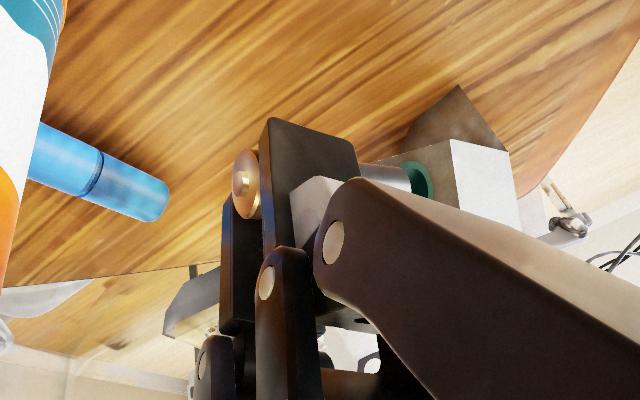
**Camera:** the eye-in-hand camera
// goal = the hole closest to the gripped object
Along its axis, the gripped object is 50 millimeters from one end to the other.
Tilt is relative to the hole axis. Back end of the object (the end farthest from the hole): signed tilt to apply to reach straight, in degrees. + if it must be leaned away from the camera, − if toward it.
-9.1°
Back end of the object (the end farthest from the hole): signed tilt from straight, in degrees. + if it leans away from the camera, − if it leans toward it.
9.1°
